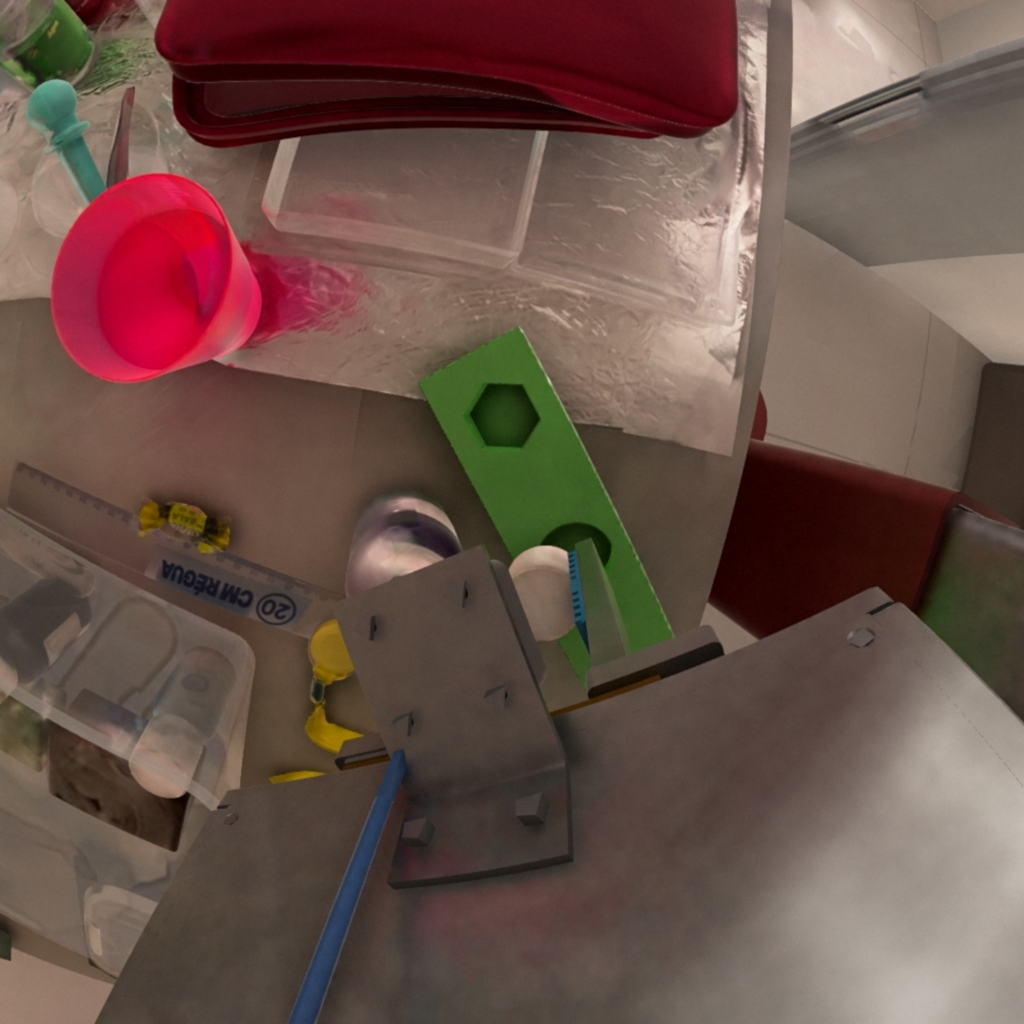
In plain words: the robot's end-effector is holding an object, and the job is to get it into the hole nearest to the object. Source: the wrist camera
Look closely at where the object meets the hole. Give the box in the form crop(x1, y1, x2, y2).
crop(460, 440, 660, 640)
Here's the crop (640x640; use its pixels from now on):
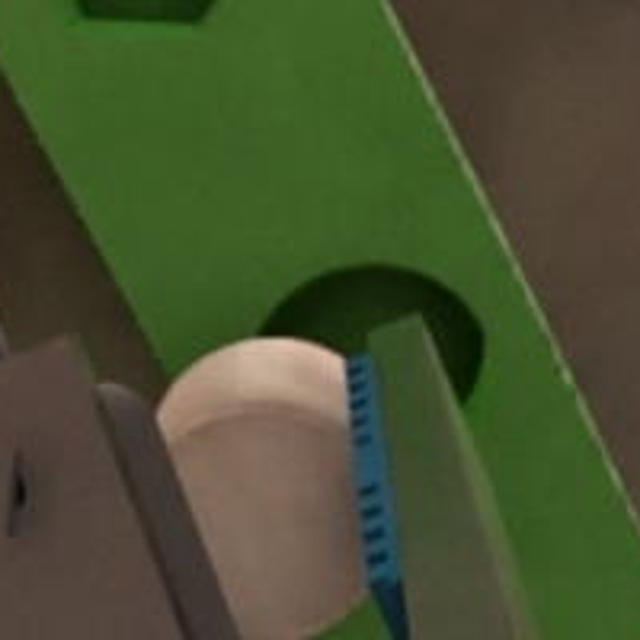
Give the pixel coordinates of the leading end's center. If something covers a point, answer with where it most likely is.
(270, 452)
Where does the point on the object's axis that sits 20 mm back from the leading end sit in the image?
(258, 517)
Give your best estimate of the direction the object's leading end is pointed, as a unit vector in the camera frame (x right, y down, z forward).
[0.12, -0.20, 0.97]
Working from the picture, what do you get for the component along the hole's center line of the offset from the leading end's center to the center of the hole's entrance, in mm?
23.2 mm
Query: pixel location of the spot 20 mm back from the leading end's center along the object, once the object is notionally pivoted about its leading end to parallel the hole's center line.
(261, 522)
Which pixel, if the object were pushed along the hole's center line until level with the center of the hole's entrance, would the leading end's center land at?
(279, 386)
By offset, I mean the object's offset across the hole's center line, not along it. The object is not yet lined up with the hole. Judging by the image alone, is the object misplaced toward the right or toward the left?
Toward the left
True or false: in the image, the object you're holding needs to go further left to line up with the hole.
False
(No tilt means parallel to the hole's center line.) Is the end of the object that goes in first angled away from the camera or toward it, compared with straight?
away
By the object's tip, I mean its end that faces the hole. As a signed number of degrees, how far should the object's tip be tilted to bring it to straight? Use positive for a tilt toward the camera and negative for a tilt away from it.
+2°
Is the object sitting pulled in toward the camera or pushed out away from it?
Pushed out away from the camera, 1.4 mm.
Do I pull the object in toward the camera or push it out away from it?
Pull it in toward the camera, 1.4 mm.
